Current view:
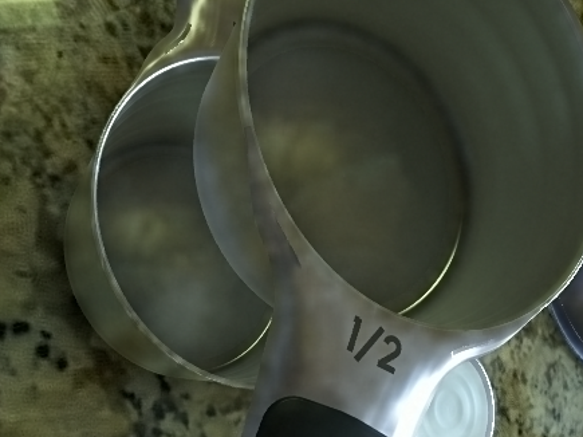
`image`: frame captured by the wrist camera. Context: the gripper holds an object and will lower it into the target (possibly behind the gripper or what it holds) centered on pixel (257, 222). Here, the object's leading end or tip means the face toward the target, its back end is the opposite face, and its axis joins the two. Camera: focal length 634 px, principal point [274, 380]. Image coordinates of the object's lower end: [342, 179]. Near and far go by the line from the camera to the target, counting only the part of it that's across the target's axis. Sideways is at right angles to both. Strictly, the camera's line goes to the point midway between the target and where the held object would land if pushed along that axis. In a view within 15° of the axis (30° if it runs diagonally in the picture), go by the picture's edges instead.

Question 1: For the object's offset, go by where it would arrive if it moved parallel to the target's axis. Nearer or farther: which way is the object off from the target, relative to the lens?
Nearer
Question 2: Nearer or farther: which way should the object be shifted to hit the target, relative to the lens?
Farther
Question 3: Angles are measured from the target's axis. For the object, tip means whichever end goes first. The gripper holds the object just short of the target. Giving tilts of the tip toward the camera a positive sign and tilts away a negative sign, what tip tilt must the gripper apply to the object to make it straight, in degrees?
+7.6°
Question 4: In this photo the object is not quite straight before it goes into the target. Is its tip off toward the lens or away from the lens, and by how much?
Away from the lens, 7.6°
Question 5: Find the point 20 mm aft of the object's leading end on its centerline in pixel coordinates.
[397, 143]
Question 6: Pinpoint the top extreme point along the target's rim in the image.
[181, 63]
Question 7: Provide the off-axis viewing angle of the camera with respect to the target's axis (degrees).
34.6
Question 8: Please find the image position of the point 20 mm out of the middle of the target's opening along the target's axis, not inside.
[301, 200]
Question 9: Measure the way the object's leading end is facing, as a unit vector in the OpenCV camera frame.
[-0.40, 0.03, 0.91]
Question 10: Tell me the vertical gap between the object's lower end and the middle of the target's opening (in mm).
37.1
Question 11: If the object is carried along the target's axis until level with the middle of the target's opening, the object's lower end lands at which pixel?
[253, 224]
